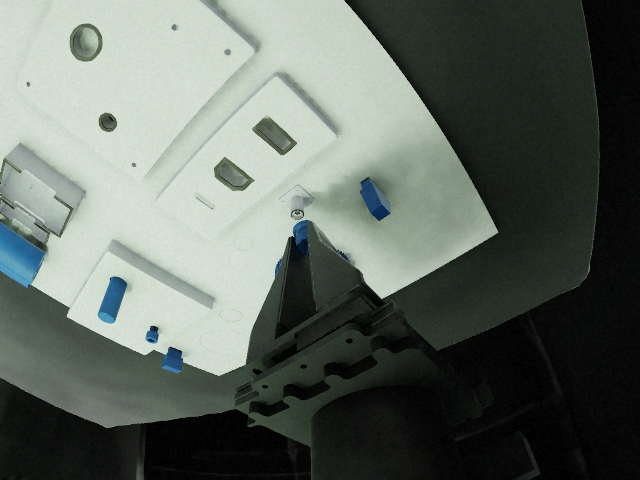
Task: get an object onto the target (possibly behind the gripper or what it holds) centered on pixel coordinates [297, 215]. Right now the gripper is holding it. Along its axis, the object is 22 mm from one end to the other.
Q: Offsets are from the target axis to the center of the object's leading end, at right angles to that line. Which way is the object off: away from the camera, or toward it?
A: away
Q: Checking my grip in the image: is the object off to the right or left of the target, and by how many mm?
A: Right, 4.0 mm
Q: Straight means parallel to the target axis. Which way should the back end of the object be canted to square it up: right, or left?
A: It should be canted left.
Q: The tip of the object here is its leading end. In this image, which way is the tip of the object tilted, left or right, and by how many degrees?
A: Left, 7 degrees
